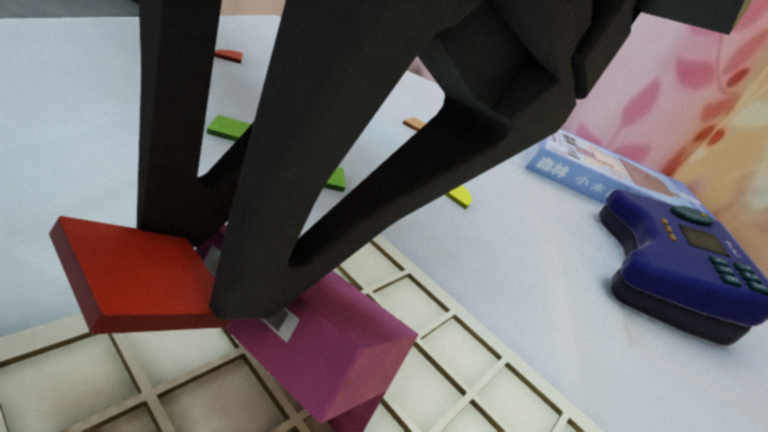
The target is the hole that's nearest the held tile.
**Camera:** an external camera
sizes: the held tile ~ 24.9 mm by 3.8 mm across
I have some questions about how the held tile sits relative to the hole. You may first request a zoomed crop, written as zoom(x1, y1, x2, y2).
zoom(10, 80, 360, 430)
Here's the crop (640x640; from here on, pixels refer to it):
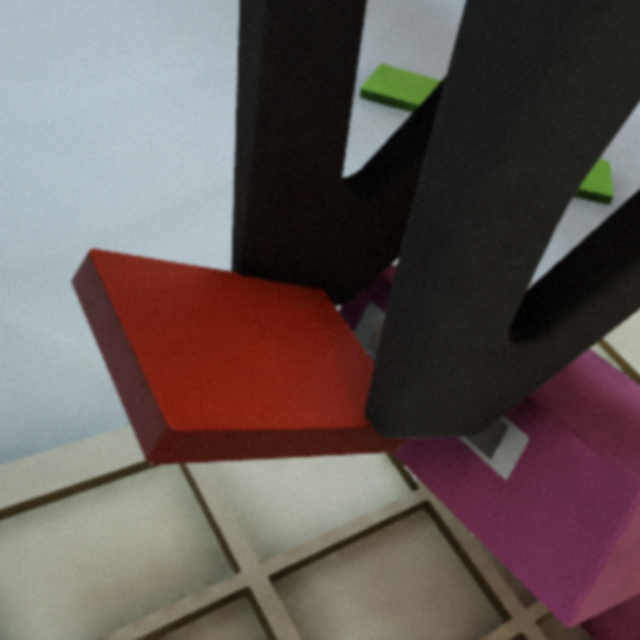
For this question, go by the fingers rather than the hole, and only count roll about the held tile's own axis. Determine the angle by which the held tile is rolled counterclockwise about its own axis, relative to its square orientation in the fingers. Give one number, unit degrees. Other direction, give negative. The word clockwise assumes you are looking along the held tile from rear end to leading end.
-4
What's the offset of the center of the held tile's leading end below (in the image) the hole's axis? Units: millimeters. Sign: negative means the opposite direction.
-2.1
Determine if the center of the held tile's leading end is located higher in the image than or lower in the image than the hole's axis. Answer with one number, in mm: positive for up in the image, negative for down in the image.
2.1
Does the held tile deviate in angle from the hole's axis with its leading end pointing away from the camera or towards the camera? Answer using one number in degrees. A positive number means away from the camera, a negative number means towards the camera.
-3
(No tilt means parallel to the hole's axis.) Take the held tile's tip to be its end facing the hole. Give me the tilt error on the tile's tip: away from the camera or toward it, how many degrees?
Toward the camera, 3°
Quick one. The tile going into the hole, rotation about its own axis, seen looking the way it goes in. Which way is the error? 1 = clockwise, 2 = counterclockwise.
1
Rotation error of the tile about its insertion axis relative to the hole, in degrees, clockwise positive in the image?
+9
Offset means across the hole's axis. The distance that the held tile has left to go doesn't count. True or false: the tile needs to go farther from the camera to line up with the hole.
False
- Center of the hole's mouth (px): (433, 383)
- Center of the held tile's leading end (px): (358, 363)
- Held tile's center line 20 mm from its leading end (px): (174, 350)
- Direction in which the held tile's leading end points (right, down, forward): [0.47, 0.19, 0.86]
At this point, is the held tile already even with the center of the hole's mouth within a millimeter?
No
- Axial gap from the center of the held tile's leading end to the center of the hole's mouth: 9.4 mm
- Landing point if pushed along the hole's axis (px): (418, 366)
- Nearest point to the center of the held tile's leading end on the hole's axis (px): (372, 383)
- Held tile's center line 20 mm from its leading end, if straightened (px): (179, 356)
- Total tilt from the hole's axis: 3°
